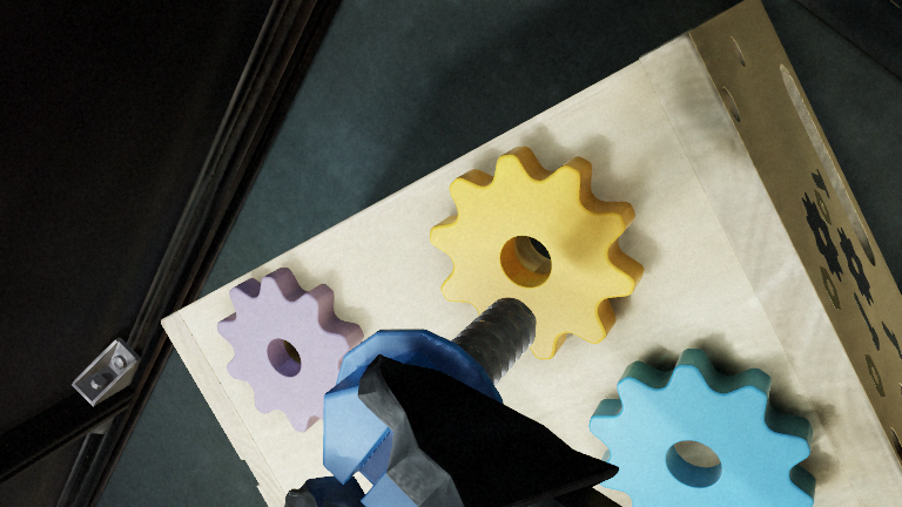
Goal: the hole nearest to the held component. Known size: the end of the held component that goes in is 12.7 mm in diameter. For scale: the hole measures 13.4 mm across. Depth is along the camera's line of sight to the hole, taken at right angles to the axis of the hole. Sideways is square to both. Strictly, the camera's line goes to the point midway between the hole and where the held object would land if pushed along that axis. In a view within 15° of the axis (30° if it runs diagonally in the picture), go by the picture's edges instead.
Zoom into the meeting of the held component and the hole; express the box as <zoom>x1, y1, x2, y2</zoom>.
<zoom>450, 210, 660, 420</zoom>
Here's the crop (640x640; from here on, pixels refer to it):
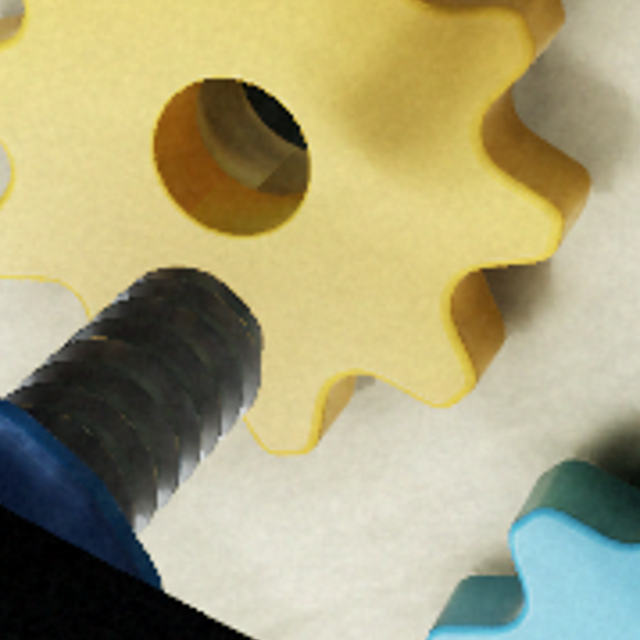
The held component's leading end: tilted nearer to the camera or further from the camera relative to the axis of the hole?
further
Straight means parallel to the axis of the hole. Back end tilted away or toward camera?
toward
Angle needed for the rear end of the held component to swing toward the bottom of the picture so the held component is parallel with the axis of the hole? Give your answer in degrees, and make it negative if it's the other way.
1
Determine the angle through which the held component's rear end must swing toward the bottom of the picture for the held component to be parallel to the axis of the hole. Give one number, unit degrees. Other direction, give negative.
1
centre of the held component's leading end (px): (195, 329)
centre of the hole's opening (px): (230, 157)
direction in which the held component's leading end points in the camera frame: [0.43, -0.29, 0.86]
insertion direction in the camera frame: [0.45, -0.34, 0.83]
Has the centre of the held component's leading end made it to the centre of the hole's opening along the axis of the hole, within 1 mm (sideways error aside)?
no
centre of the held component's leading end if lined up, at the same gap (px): (142, 239)
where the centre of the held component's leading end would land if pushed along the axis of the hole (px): (279, 240)
